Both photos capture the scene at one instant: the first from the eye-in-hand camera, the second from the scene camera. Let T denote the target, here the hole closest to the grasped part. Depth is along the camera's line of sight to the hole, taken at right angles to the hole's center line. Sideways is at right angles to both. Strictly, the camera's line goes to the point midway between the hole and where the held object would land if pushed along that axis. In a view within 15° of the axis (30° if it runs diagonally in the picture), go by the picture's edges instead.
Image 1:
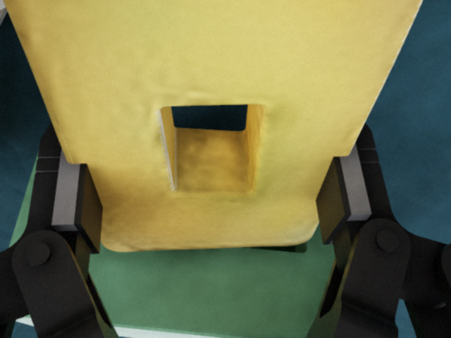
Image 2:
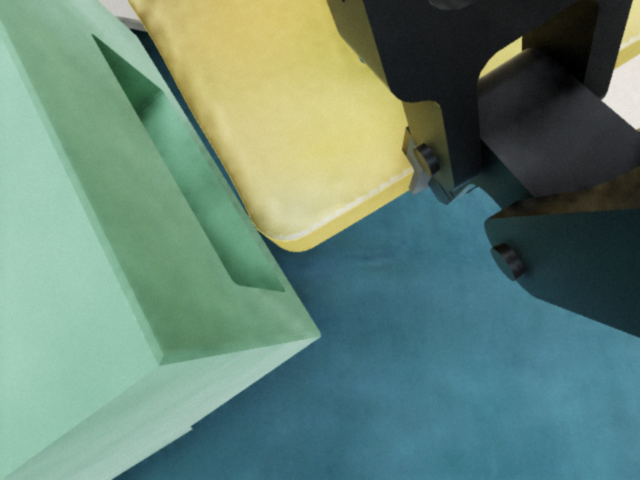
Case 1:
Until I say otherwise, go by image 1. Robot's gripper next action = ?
Tilt the grasped part's tail end 5° left and 8° closer to the camera, pivoting on its leading end. Twist it 9° clockwise, as seen from its tail end. Move the grasped part 8.7 mm farther from the camera. Then guide it straight in.
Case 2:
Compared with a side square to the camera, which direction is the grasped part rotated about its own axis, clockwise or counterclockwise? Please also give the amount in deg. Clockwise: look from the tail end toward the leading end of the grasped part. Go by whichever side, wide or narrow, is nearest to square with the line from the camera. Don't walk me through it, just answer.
4° counterclockwise
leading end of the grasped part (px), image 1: (207, 219)
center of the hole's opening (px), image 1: (209, 206)
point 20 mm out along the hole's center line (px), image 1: (206, 186)
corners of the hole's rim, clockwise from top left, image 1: (120, 163), (308, 179), (306, 253), (104, 234)
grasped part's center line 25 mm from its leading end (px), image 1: (208, 182)
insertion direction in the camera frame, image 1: [0.01, 0.43, 0.91]
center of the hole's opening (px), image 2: (190, 165)
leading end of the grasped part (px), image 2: (204, 130)
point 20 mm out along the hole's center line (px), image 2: (251, 118)
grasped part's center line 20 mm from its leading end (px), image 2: (277, 88)
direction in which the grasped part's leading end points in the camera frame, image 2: [-0.86, 0.51, -0.02]
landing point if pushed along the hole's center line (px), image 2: (172, 156)
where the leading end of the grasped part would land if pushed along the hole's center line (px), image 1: (209, 227)
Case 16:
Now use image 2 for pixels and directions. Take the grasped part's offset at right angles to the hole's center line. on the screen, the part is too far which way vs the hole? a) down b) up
b
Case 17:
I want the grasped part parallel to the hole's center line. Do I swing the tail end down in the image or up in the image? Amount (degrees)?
8° up
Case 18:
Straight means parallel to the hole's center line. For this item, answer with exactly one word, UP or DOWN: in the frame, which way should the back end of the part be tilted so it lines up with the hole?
UP
